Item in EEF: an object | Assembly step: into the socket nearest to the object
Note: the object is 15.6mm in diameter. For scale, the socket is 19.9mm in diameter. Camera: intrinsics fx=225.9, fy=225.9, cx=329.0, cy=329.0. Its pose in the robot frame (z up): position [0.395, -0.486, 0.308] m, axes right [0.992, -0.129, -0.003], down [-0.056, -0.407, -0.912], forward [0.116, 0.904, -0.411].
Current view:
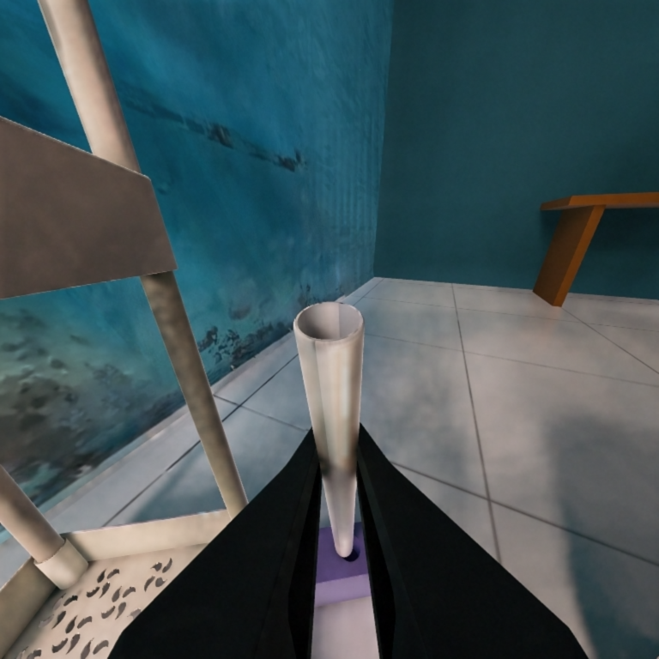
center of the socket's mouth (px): x=349, y=546
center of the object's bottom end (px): x=343, y=544
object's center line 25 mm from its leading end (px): x=343, y=538
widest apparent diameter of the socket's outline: 29 px
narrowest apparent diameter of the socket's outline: 22 px
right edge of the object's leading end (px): x=352, y=546
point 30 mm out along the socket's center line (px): x=350, y=528
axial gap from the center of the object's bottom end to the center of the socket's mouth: 5.4 mm
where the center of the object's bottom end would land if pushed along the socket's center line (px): x=343, y=547
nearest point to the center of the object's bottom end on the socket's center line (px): x=349, y=543

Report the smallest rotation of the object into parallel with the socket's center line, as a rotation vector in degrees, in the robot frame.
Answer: [-13, 5, 0]

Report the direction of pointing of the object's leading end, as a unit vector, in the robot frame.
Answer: [0.08, 0.23, -0.97]

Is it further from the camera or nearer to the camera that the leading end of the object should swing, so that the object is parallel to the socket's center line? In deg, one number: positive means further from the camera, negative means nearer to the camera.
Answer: -14

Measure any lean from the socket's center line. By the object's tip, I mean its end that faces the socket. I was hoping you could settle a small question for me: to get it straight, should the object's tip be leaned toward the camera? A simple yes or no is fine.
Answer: Yes

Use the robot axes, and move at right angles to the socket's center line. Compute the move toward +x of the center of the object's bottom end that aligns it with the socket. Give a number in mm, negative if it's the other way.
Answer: 5.3

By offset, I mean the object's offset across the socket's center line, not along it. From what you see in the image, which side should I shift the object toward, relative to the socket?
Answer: The right

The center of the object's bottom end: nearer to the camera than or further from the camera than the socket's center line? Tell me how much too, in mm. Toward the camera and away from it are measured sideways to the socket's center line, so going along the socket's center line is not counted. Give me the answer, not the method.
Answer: 1.4 mm nearer

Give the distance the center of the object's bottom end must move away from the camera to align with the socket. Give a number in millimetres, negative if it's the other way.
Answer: 1.4

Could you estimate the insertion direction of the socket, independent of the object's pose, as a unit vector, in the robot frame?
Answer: [0.00, 0.00, -1.00]
